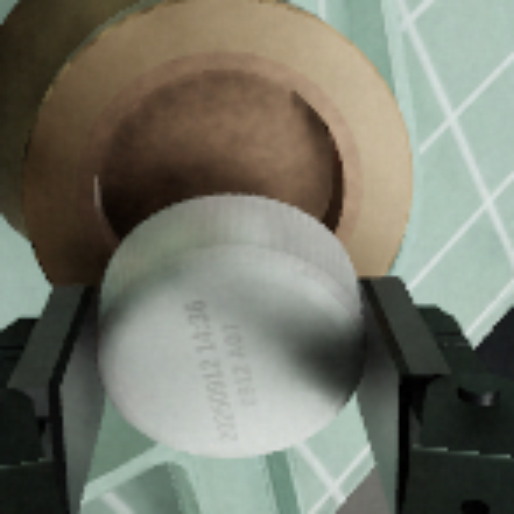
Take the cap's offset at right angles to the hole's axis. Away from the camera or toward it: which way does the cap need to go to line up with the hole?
toward
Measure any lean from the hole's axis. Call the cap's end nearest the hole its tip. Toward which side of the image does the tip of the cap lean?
Right
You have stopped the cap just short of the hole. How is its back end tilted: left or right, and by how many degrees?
Left, 7°
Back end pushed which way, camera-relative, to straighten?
Toward the camera.
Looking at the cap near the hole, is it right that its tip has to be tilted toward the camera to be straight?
No
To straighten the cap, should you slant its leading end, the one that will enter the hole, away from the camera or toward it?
away
